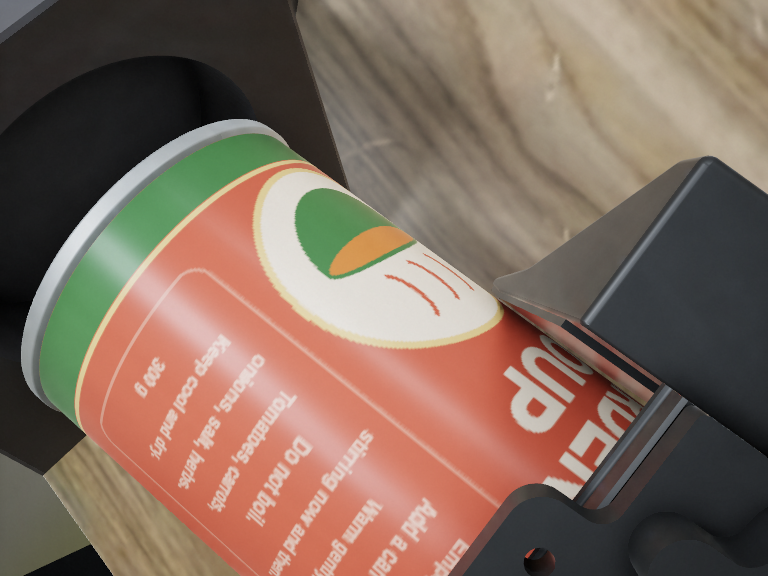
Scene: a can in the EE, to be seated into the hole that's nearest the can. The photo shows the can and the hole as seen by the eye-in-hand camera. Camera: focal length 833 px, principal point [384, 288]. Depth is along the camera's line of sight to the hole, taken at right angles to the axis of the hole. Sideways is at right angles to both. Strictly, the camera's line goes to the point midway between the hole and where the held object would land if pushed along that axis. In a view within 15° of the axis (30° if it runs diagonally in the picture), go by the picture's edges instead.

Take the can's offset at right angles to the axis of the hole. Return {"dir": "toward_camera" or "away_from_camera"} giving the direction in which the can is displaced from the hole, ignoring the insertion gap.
{"dir": "away_from_camera"}
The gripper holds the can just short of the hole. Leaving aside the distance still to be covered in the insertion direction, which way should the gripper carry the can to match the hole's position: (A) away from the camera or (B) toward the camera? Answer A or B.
B
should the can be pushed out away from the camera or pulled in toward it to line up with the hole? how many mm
pulled in toward the camera, 7.8 mm
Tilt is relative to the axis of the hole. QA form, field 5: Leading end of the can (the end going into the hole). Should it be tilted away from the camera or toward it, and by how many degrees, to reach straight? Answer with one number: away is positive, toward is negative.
10°
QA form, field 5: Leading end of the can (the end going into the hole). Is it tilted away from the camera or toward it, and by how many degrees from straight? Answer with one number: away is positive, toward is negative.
-10°
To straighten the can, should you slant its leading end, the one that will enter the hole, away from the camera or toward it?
away
